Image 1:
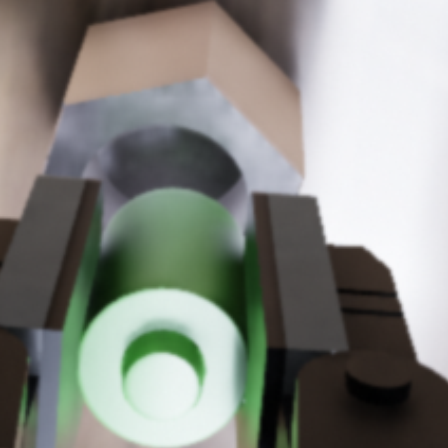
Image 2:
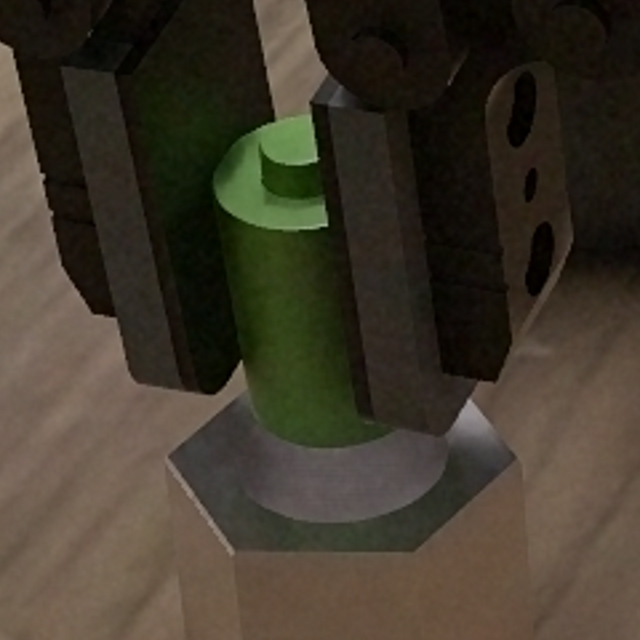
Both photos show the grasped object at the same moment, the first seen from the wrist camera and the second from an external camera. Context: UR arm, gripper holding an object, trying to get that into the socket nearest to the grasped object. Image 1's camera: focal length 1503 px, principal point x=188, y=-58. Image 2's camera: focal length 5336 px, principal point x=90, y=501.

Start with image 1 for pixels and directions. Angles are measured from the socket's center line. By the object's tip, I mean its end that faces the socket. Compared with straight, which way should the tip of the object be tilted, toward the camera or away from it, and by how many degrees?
Toward the camera, 4°

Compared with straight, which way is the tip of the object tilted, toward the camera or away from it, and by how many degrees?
Away from the camera, 4°

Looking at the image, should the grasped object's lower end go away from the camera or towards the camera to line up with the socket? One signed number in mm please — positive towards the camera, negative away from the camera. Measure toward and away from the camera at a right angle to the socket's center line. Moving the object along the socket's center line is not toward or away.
4

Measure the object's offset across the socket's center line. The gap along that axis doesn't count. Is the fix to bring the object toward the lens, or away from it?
Toward the lens, 4 mm.
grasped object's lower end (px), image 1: x=173, y=257
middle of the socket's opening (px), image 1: x=163, y=203
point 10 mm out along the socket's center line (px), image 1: x=157, y=247
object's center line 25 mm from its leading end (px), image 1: x=163, y=371
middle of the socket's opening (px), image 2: x=341, y=457
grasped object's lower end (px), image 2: x=340, y=390
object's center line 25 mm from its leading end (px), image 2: x=305, y=167
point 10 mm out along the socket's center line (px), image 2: x=332, y=365
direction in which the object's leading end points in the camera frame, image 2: [0.15, 0.75, 0.64]
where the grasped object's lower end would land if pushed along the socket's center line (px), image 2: x=343, y=426
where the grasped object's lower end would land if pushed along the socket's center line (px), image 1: x=175, y=240
